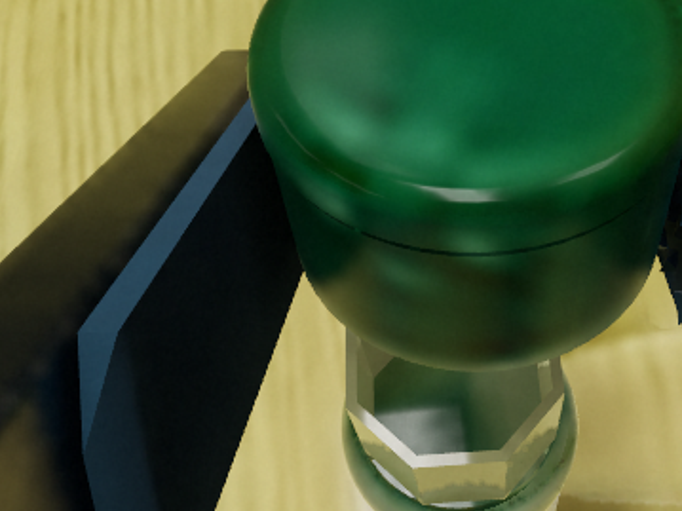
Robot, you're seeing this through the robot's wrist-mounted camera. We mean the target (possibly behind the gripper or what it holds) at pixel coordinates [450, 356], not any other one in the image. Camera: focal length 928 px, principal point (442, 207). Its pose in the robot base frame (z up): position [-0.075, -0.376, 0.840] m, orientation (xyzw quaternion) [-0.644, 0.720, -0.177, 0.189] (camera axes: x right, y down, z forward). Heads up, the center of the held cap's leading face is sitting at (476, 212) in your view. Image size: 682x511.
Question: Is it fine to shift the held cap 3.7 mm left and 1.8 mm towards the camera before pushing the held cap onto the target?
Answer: No. Swing the held cap's top 8° towards the camera, pivoting on its leading end. Then make that move, and guide it straight on.
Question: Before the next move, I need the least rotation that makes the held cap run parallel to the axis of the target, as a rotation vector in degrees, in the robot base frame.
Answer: [-1, -8, 0]
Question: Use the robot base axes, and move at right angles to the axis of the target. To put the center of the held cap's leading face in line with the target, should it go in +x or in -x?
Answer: -x
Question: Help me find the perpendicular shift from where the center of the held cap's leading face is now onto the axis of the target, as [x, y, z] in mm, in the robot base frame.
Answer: [-1.6, 3.8, 0.0]
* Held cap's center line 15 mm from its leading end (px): (474, 101)
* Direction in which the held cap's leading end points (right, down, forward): [0.04, 0.61, 0.79]
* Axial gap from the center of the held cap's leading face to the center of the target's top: 33.1 mm
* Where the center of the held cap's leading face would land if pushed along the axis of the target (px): (479, 341)
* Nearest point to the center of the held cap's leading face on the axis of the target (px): (438, 231)
